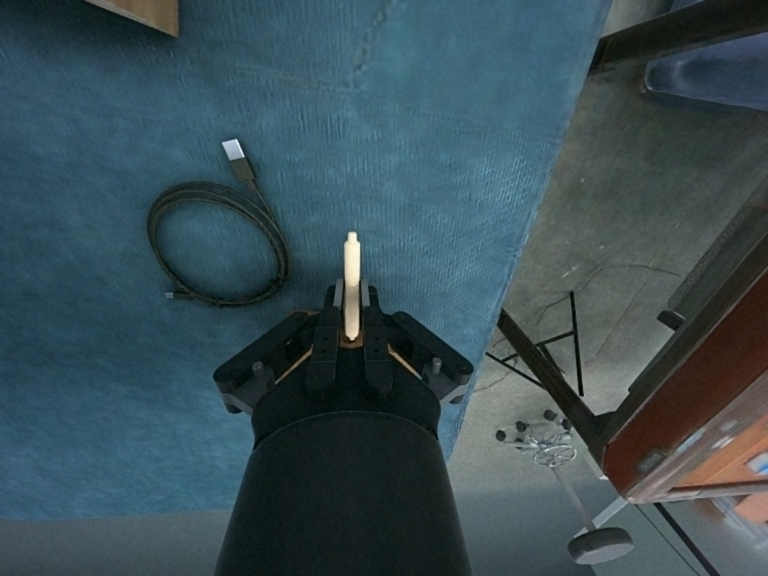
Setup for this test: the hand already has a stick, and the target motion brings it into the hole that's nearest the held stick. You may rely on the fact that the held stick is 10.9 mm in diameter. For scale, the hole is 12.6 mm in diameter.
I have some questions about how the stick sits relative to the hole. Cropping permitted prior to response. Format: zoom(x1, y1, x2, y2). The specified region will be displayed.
zoom(300, 290, 400, 390)
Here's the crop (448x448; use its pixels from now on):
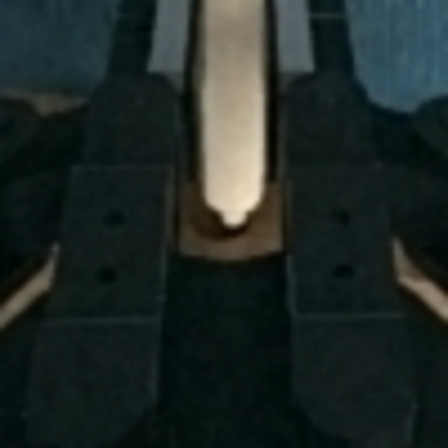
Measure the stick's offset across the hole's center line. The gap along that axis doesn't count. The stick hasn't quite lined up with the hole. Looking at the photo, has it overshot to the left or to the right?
It has overshot to the right.
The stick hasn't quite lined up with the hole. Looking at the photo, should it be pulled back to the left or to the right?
It should be pulled back to the left.
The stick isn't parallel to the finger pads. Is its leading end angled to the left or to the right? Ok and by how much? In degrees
0°
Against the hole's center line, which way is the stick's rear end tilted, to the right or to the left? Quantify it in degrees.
left, 2°
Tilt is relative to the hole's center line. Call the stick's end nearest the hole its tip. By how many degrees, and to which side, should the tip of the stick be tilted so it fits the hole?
2° to the left
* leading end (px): (233, 219)
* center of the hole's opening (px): (220, 219)
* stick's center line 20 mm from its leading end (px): (233, 141)
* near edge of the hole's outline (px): (219, 240)
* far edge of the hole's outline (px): (221, 198)
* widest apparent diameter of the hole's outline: 64 px
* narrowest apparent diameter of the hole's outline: 42 px
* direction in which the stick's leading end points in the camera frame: [-0.07, 0.84, 0.54]
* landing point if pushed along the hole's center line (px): (233, 224)
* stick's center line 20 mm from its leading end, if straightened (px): (236, 138)
